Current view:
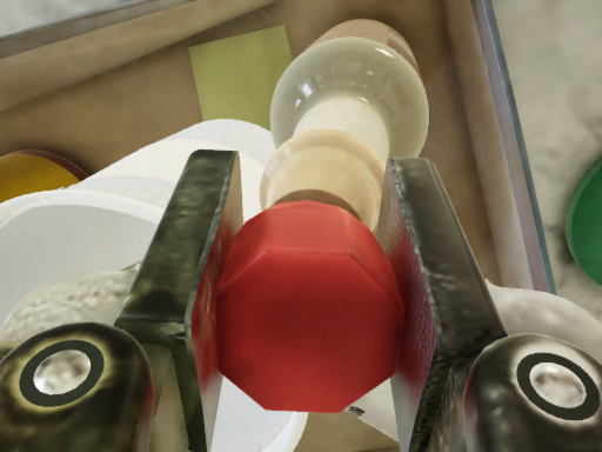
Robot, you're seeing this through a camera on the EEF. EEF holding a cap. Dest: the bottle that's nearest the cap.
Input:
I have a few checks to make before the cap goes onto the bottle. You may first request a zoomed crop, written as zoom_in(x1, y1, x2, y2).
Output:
zoom_in(190, 120, 460, 390)
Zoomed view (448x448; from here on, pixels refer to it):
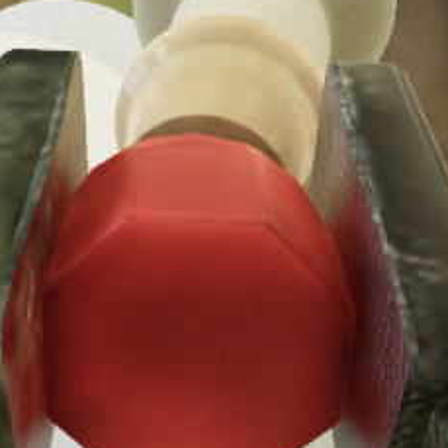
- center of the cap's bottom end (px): (190, 261)
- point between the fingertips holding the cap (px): (194, 144)
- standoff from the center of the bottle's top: 12.6 mm
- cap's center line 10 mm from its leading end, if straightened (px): (172, 326)
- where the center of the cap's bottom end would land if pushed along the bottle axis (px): (208, 199)
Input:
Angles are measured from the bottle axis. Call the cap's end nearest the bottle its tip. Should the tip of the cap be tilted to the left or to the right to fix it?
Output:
The tip should be tilted to the right.
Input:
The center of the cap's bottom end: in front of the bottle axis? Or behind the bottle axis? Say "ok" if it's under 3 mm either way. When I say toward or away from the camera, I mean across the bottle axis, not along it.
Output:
ok
